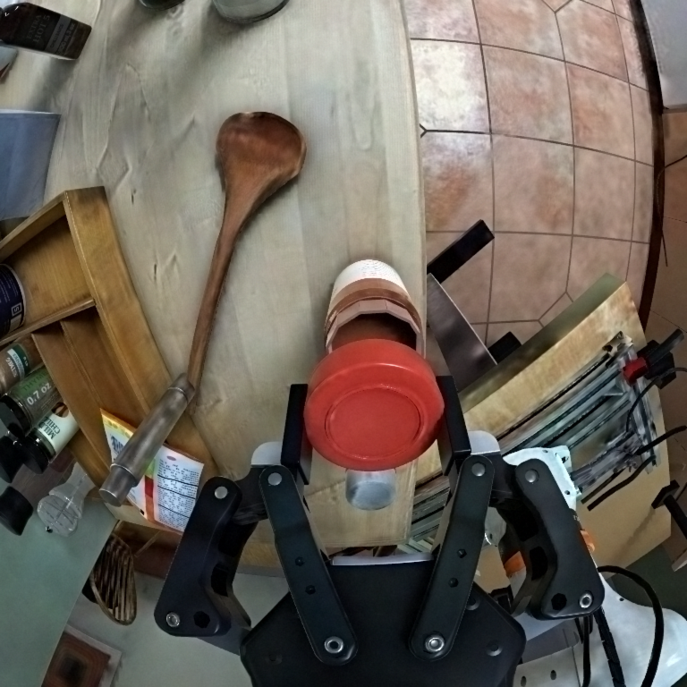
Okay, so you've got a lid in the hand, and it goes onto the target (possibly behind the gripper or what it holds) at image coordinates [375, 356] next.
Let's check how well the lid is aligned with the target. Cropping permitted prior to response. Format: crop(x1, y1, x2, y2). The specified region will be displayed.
crop(250, 280, 460, 490)
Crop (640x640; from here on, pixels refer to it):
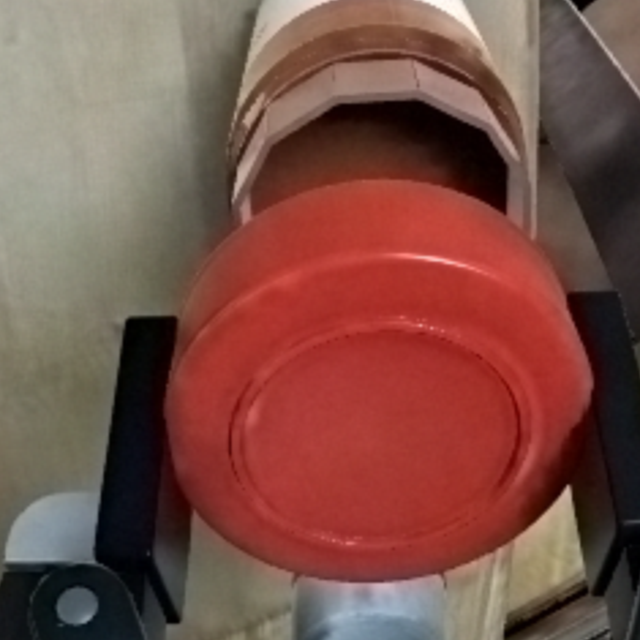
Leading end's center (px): (373, 357)
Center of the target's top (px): (384, 231)
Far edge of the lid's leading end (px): (385, 500)
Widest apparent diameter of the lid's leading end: 394 px
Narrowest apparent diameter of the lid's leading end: 320 px
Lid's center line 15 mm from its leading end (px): (379, 425)
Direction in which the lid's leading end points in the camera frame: [0.02, -0.45, 0.89]
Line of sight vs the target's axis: 28.8°
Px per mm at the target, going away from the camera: 5.4
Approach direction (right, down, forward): [0.03, -0.45, 0.89]
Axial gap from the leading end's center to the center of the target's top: 28.0 mm
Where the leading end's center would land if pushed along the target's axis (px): (366, 257)
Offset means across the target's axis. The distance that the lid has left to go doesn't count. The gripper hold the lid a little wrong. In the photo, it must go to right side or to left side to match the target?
Right side
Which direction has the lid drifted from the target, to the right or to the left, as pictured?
It has drifted to the left.
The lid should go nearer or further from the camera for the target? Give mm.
Nearer, 4.4 mm.
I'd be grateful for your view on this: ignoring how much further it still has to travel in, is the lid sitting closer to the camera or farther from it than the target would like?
farther
